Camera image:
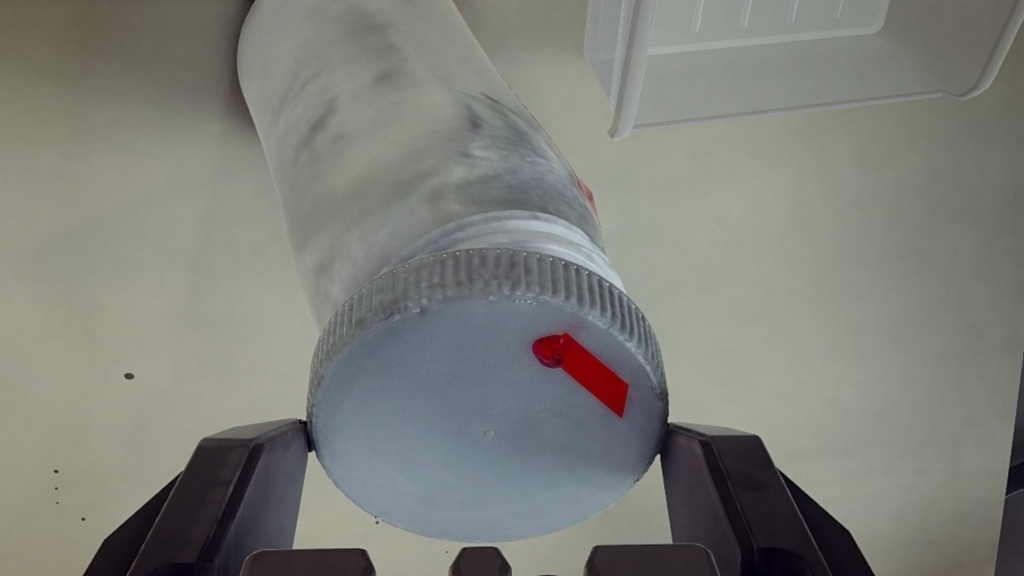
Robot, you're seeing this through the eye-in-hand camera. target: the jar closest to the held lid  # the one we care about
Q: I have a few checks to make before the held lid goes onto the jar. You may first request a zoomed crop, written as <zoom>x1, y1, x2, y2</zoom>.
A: <zoom>210, 6, 780, 576</zoom>
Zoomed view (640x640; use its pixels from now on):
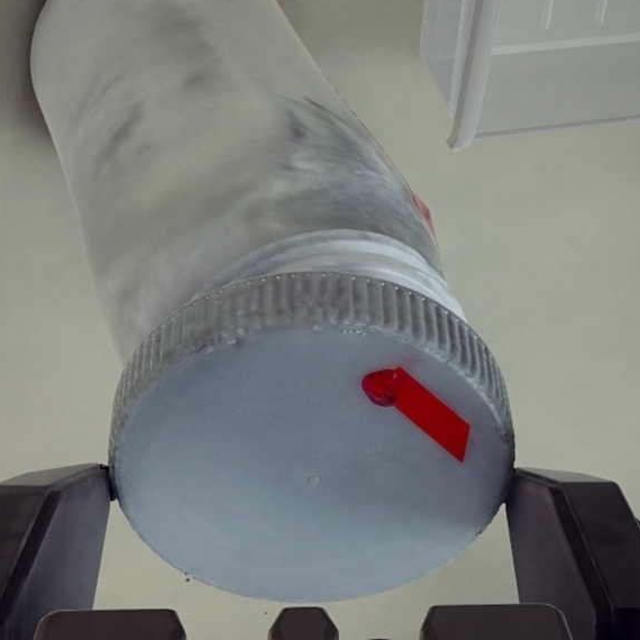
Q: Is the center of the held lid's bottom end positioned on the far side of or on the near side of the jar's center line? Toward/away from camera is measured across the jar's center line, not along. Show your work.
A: Leading end at (311, 426), jar at (323, 395)
Gap along the axis ≈ 10.8 mm
Pushed straight on, it lands at (287, 374)
Its miss has a component of 34.3 px to the near side
Scale that way ≈ 5.27 px/mm
Offset = 34.3 / 5.27 = 6.5 mm
So: near side
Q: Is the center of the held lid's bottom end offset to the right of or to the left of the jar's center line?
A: left
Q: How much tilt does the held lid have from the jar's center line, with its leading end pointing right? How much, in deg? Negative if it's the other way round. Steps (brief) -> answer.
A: Leading end at (311, 426)
10 mm back along its center line: (313, 483)
If it were straight, that would be at (336, 480)
The difference has a component of 22.2 px left
At about 8.18 px/mm, that's 22.2 / 8.18 = 2.7 mm
Its tail end leans asin(2.7 / 10) = 16° that way, so its leading end points right
So: 16
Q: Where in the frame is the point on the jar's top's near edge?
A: (271, 282)
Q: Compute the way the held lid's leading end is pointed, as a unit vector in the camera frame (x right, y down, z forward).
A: [-0.03, -0.62, 0.78]
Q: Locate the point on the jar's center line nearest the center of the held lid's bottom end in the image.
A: (348, 447)
